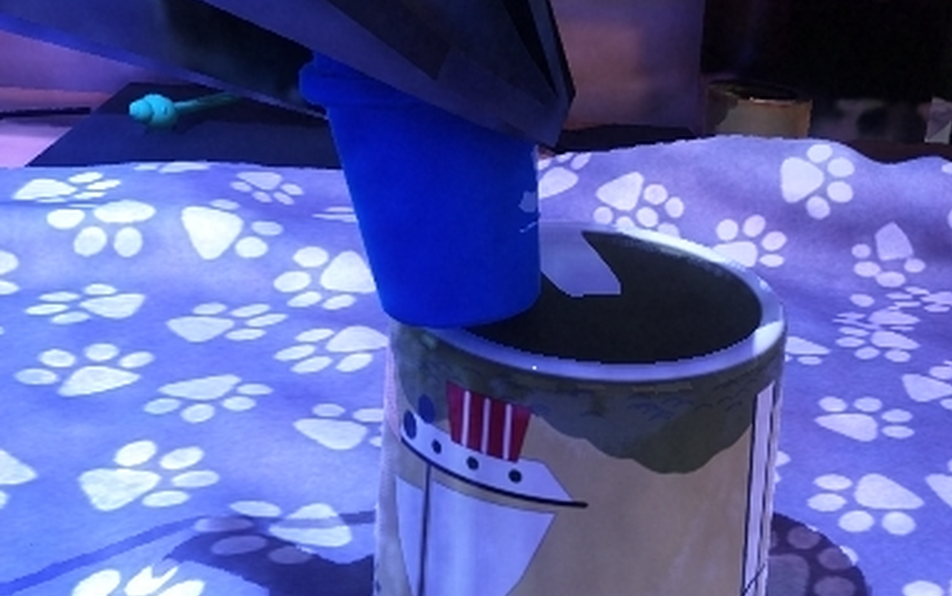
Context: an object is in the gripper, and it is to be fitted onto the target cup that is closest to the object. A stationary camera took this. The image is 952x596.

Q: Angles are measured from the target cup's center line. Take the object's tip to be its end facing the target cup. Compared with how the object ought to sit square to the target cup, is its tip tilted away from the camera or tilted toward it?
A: Toward it
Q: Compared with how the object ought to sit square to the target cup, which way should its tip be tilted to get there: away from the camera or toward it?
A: Away from the camera
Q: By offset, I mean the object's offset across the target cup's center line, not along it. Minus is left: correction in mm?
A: 24 mm
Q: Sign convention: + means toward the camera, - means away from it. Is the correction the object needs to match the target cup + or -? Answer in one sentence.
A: The correction is -.
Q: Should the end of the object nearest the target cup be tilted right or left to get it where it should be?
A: left
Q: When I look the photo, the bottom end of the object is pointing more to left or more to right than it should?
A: right
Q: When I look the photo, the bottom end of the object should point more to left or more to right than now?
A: left
